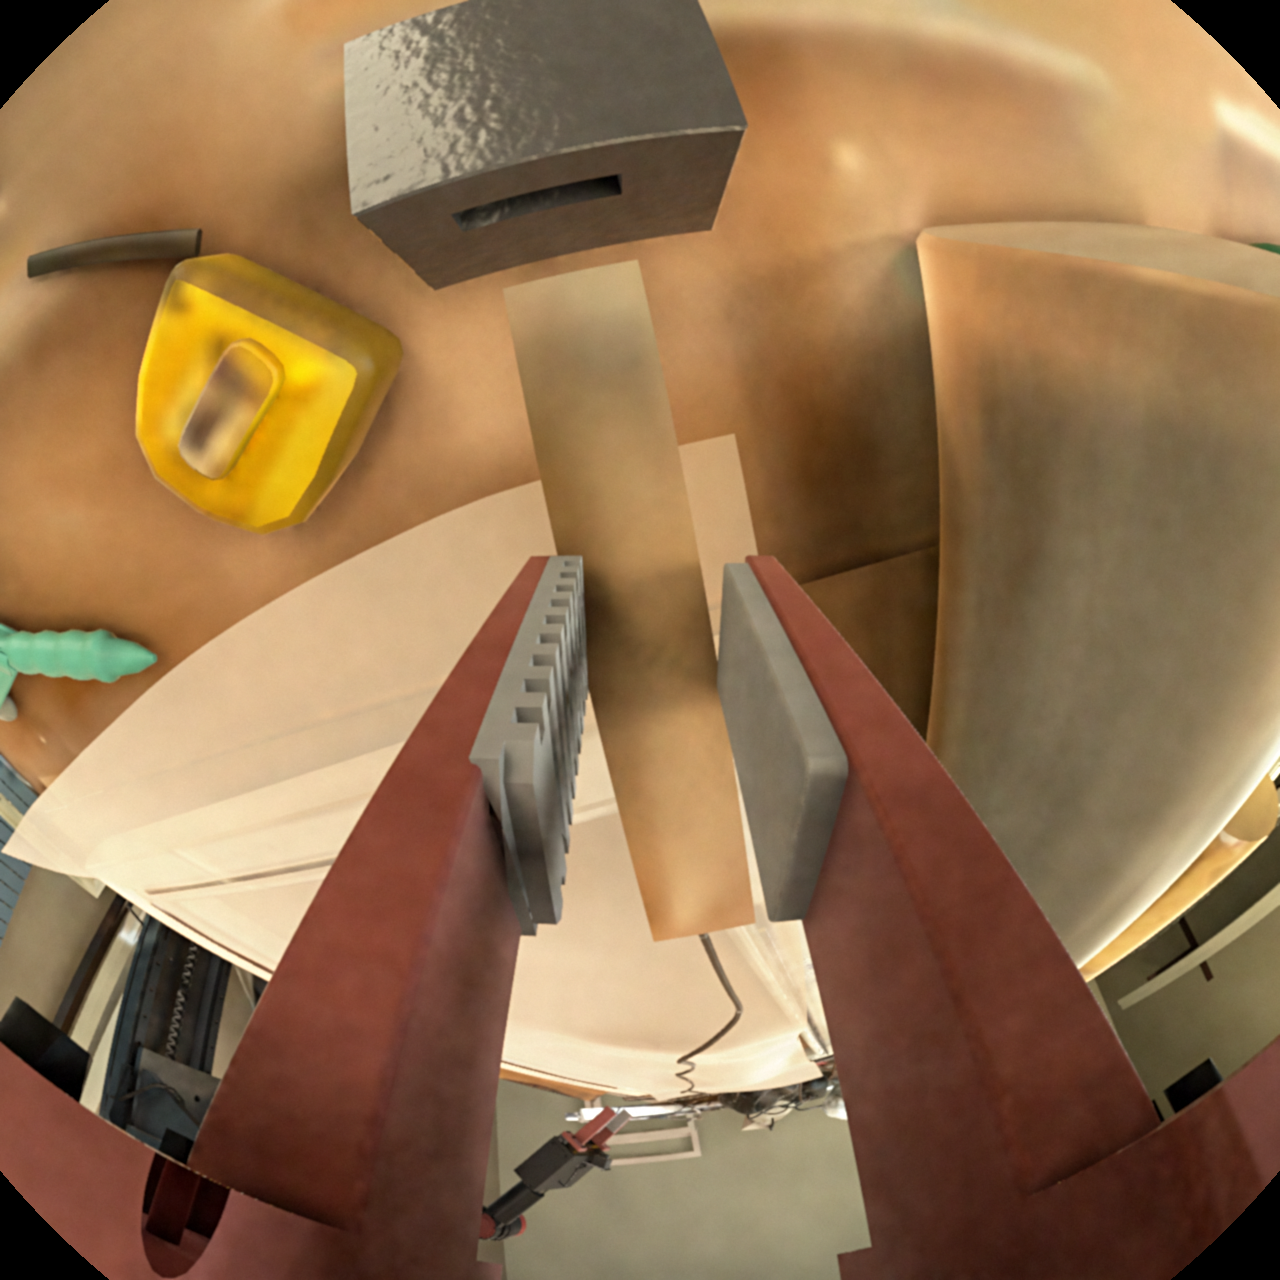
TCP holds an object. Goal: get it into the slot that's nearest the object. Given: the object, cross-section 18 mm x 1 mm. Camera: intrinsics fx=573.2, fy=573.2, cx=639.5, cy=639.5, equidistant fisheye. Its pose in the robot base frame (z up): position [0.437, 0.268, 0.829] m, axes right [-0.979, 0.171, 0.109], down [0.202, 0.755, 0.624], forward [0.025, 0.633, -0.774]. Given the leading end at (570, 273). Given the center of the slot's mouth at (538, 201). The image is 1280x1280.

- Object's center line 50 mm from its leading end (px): (644, 636)
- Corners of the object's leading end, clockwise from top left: (502, 288), (637, 259), (637, 262), (504, 291)
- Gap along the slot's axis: 12.8 mm
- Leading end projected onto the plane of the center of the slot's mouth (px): (553, 196)
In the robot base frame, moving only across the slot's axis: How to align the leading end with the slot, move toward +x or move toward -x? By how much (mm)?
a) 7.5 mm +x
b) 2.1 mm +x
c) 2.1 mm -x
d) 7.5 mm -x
b
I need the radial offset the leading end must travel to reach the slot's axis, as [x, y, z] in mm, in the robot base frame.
[2.1, 0.1, -0.2]
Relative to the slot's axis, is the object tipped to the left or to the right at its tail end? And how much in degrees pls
0°
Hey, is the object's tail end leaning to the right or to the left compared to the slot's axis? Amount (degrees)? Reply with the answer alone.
0°
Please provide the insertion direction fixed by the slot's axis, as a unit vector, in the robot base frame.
[0.00, -0.91, -0.42]
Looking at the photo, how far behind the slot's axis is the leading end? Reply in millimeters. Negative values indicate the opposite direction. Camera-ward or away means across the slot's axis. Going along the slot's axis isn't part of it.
-0.3
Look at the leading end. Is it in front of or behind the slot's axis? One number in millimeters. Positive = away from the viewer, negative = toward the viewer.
-0.3
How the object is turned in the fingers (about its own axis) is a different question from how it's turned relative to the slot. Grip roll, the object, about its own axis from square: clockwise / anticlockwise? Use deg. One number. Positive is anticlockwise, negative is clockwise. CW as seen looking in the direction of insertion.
-1
